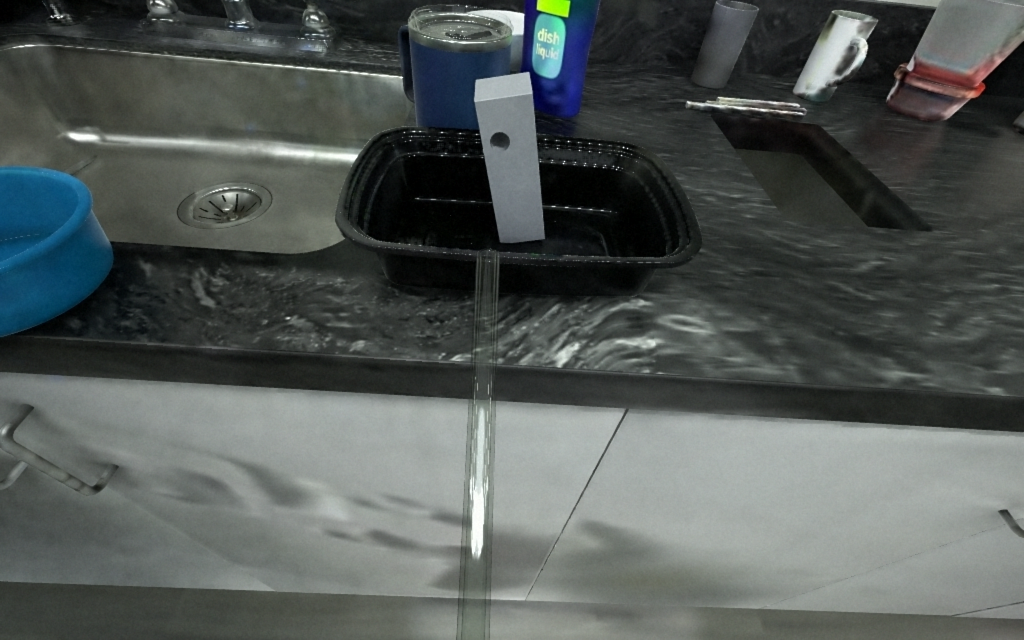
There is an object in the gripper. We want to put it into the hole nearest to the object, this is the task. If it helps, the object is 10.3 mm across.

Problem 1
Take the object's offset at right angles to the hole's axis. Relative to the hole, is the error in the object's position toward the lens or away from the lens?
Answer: Toward the lens

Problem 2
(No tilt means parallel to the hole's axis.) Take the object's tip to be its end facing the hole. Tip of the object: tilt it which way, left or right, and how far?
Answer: 2° to the left

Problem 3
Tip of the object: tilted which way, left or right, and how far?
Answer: 2° to the right

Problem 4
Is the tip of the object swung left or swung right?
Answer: It's swung right.

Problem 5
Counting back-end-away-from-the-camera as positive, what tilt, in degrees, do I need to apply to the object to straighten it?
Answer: -20 degrees

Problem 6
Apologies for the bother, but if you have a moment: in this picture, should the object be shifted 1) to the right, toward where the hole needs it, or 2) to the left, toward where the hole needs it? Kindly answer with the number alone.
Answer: 1

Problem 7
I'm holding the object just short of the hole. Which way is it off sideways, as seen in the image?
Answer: Left.
